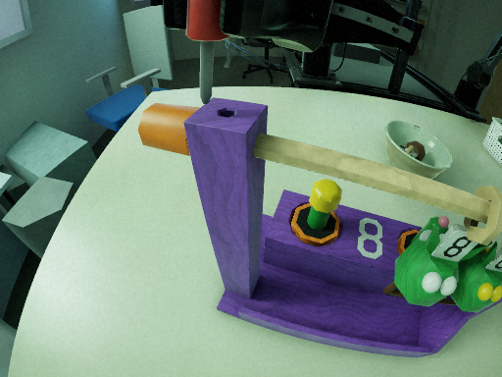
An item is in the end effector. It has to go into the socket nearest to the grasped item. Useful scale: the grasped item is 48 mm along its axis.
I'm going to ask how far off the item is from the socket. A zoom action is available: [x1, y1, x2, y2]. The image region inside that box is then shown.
[170, 10, 280, 120]
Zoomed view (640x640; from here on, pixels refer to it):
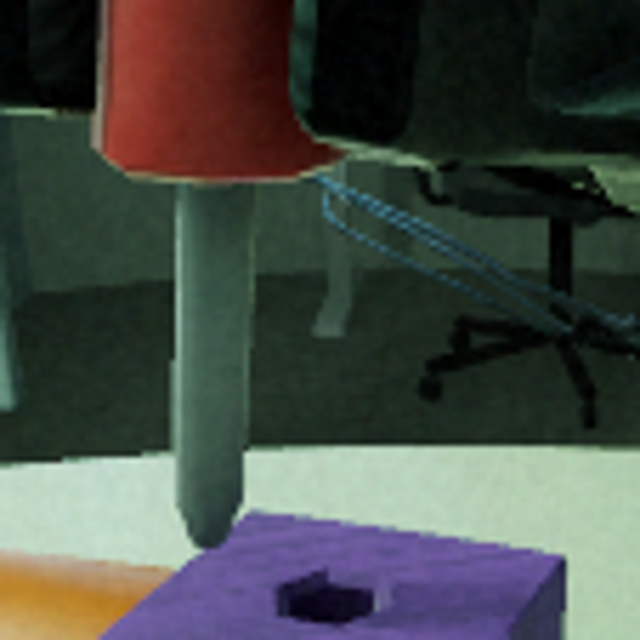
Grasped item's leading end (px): [208, 544]
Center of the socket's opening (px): [333, 595]
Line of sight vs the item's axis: 64 degrees
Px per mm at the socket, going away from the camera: 7.2
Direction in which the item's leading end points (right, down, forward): [-0.12, 0.68, 0.73]
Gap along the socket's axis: 3.5 mm
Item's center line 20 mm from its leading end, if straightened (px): [175, 232]
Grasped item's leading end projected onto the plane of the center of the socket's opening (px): [213, 593]
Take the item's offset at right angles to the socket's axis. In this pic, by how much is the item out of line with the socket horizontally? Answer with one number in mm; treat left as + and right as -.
+7.5 mm
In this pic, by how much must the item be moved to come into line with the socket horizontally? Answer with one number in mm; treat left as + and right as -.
-7.5 mm
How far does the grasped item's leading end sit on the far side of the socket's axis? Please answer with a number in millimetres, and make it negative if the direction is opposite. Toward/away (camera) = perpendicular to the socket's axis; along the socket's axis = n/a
2.1
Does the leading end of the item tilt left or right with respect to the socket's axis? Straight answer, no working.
Left
